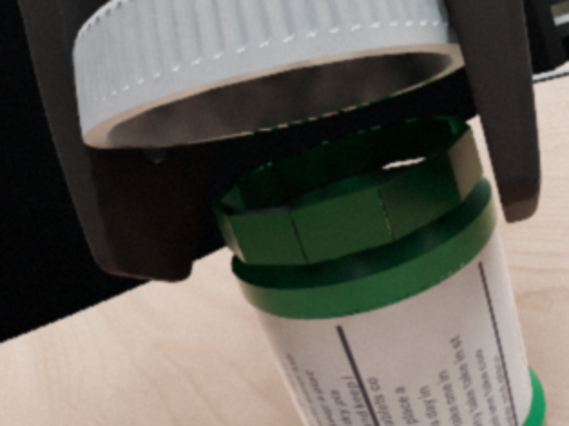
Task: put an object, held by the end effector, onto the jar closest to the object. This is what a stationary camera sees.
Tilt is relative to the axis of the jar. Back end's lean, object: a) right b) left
a
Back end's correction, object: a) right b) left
b
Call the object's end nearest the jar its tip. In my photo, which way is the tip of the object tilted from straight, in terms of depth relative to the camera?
Toward the camera
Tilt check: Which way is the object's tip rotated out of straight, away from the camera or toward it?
The tip is rotated 12° toward the camera.
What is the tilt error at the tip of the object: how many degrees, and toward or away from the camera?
12° toward the camera
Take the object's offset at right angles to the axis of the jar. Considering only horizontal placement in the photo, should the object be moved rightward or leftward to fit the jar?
It should be moved rightward.
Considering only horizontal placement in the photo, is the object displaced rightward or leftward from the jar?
It's displaced leftward.
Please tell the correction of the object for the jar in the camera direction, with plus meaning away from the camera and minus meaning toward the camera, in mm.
+12.7 mm
